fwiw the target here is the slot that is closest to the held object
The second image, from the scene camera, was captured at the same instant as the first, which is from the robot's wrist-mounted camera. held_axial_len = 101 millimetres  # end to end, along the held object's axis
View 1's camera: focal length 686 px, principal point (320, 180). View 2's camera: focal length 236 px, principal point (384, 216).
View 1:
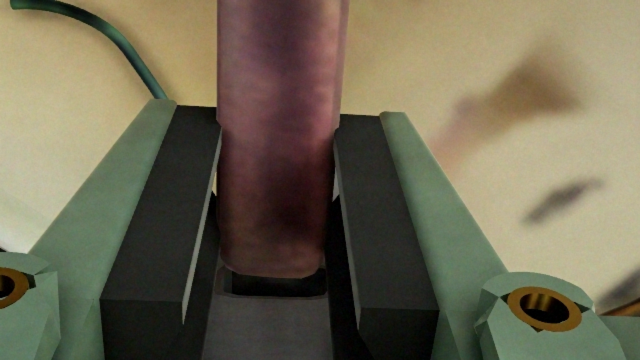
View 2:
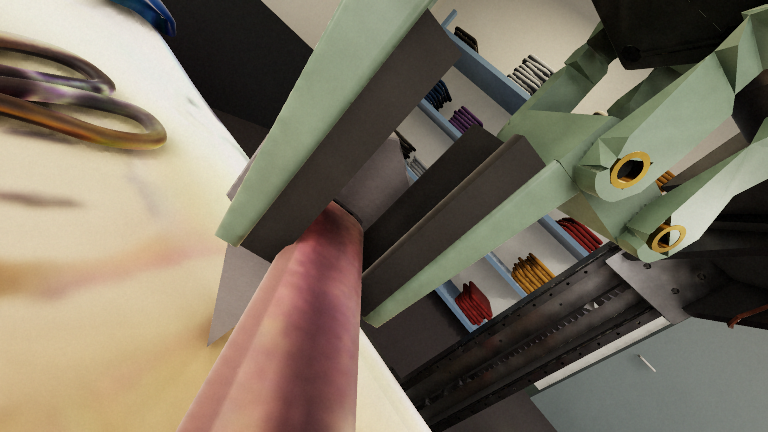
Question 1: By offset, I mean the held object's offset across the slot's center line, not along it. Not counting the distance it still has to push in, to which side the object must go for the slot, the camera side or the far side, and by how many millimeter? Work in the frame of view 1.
To the far side, 2.6 mm.
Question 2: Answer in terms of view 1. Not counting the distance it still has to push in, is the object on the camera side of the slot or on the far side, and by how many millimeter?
On the camera side, 2.6 mm.
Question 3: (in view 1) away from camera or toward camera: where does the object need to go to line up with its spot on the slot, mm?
away from camera, 2.6 mm
